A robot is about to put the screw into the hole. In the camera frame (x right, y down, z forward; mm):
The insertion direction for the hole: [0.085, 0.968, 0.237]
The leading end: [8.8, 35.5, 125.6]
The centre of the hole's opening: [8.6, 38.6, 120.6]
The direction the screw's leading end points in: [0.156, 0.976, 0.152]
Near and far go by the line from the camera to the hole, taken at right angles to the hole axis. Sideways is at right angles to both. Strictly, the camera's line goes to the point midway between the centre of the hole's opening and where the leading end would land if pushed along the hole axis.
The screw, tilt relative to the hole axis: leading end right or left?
Right
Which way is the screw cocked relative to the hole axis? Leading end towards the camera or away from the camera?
Towards
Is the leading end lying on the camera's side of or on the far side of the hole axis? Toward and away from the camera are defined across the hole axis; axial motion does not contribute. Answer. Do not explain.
Far side
